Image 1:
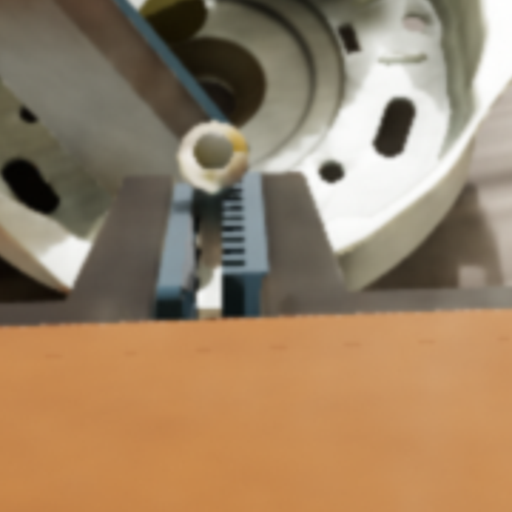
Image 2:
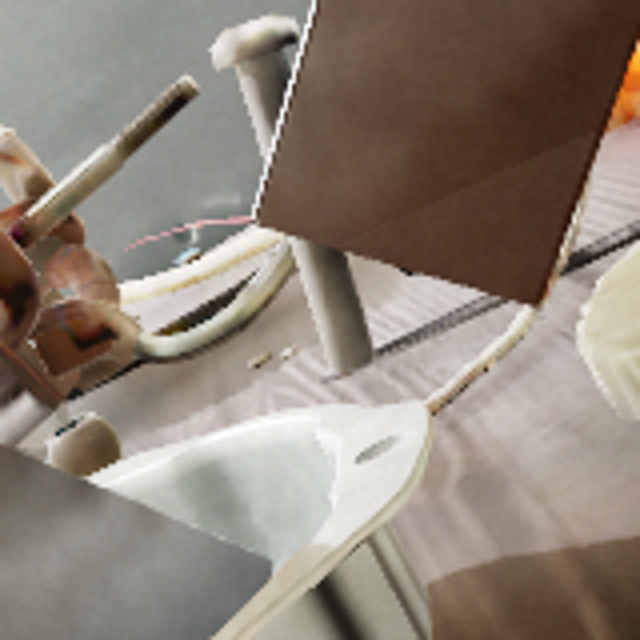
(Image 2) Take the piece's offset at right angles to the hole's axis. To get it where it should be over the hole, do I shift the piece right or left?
left
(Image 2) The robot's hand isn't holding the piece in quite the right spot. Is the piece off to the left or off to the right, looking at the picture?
It's off to the right.
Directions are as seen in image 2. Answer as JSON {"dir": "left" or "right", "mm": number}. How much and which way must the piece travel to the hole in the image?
{"dir": "left", "mm": 1.9}
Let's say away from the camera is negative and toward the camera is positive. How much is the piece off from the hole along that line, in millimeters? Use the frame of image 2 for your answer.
-2.4 mm
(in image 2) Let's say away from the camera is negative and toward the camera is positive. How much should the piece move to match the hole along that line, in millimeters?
+2.4 mm
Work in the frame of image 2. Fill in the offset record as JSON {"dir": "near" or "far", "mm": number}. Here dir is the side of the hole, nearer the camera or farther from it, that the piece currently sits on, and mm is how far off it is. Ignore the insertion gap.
{"dir": "far", "mm": 2.4}
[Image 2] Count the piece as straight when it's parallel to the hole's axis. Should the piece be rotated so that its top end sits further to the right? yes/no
no
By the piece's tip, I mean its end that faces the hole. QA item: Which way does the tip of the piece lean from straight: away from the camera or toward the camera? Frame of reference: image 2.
The tip leans 2° away from the camera.
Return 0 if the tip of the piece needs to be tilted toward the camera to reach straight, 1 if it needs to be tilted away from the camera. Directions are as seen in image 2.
0
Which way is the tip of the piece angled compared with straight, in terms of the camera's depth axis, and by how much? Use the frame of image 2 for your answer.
Away from the camera, 2°
